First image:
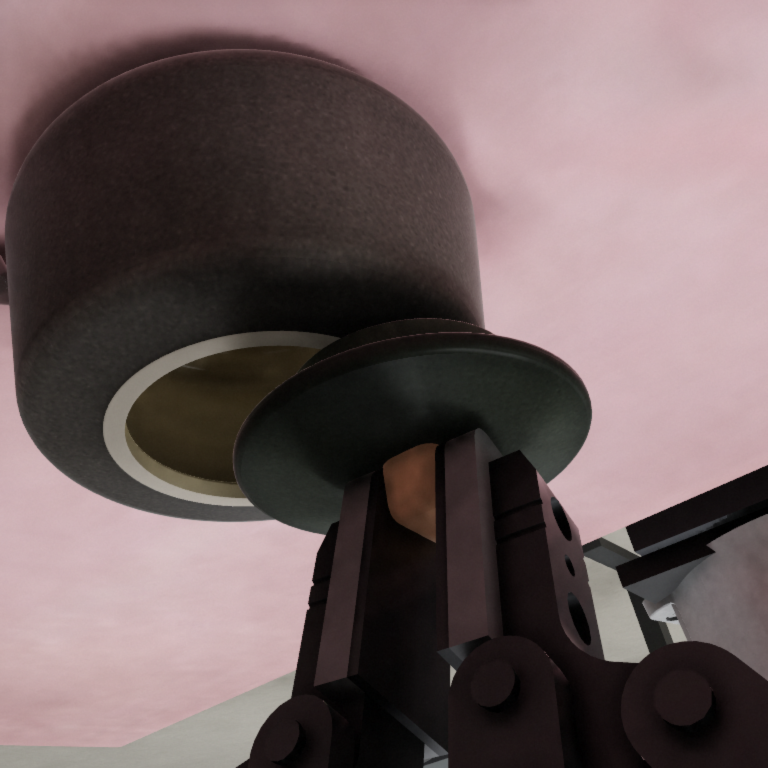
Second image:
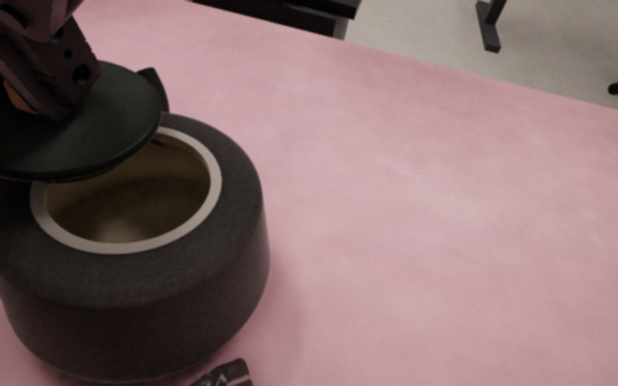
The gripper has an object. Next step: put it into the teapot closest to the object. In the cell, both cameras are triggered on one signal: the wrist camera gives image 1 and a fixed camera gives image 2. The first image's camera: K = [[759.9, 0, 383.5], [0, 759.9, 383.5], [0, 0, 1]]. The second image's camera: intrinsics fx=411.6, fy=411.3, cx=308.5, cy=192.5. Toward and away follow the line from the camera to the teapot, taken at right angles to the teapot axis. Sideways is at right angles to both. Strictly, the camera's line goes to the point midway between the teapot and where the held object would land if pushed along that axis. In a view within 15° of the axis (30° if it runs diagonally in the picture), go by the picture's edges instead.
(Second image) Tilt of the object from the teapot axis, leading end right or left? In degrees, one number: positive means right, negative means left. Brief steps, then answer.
Leading end at [71, 139]
10 mm back along its center line: [64, 115]
If it were straight, that would be at [63, 115]
The difference has a component of 0.1 px right
At about 3.51 px/mm, that's 0.1 / 3.51 = 0.0 mm
Its rear end leans asin(0.0 / 10) = 0° that way
So: 0
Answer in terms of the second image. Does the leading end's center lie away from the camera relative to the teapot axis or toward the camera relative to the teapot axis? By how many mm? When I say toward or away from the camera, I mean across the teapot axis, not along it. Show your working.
The second image: leading end at [71, 139], teapot at [131, 180]
The first image: leading end at [403, 395], teapot at [268, 433]
Let g be the gap along the axis, d the offset away from the second image's camera, and s the offset to the right in the second image
s ≈ -14.0 mm
In the second image it looks 17.2 mm out along the axis: 0.71 g + 0.7 d + 0.05 s = 17.2
In the first image it looks 24.2 mm across the axis (right is positive): 1.0 d - 0.1 s = 24.2
Solving: g = 2.7 mm, d = 22.8 mm
So: Away, 22.8 mm
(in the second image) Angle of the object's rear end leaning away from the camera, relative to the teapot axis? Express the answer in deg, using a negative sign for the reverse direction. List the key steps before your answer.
Leading end at [71, 139]
10 mm back along its center line: [64, 115]
If it were straight, that would be at [63, 115]
The difference has a component of 0.3 px toward the camera
At about 1.88 px/mm, that's 0.3 / 1.88 = 0.2 mm
Its rear end leans asin(0.2 / 10) = 1° that way, so its leading end points away from the camera
So: -1
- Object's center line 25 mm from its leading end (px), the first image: [428, 523]
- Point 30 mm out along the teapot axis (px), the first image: [280, 586]
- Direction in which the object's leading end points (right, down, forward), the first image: [-0.14, -0.80, 0.58]
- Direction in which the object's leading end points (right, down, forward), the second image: [-0.17, 0.66, 0.73]
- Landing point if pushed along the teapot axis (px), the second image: [73, 144]
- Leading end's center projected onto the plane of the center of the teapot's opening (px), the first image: [401, 385]
